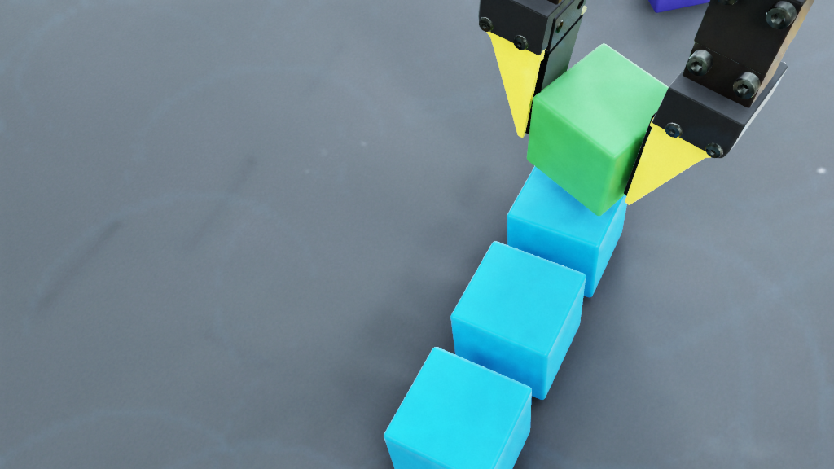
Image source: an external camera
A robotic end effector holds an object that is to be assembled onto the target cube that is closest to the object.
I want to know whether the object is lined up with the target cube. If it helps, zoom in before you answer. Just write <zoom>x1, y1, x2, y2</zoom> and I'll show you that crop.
<zoom>380, 0, 720, 340</zoom>
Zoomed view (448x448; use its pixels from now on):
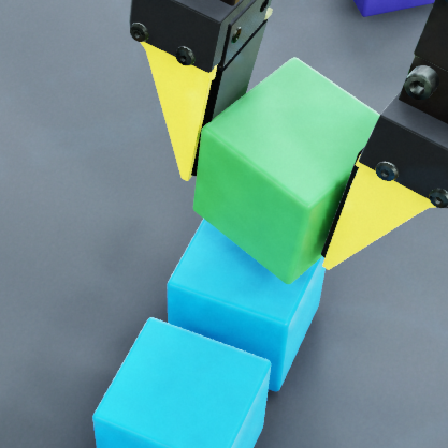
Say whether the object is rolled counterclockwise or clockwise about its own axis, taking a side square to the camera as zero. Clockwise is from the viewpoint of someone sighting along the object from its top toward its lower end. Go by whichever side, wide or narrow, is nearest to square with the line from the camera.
clockwise
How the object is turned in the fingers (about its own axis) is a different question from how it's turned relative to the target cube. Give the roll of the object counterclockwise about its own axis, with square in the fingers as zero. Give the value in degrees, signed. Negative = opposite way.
-12
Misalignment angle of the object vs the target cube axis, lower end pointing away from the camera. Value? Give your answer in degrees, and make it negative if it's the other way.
4
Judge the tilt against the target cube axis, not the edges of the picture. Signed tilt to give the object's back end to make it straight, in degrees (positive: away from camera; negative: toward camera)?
+4°
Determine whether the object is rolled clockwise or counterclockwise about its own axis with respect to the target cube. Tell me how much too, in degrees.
clockwise, 20 deg
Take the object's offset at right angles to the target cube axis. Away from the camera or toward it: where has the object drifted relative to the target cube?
Away from it
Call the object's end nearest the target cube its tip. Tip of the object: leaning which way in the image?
Left
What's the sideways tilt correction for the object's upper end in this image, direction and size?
Left, 4°
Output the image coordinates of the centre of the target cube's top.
[249, 257]
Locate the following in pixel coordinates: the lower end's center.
[282, 211]
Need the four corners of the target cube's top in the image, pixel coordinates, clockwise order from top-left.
[214, 194], [333, 231], [288, 326], [164, 283]
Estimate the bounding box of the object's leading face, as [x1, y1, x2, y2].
[190, 140, 374, 288]
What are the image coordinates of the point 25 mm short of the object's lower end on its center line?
[298, 142]
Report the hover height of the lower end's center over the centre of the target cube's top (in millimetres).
8.1 mm
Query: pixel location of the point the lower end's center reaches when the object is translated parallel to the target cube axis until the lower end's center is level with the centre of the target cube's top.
[279, 233]
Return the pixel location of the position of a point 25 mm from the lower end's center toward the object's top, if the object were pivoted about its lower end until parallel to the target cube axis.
[291, 135]
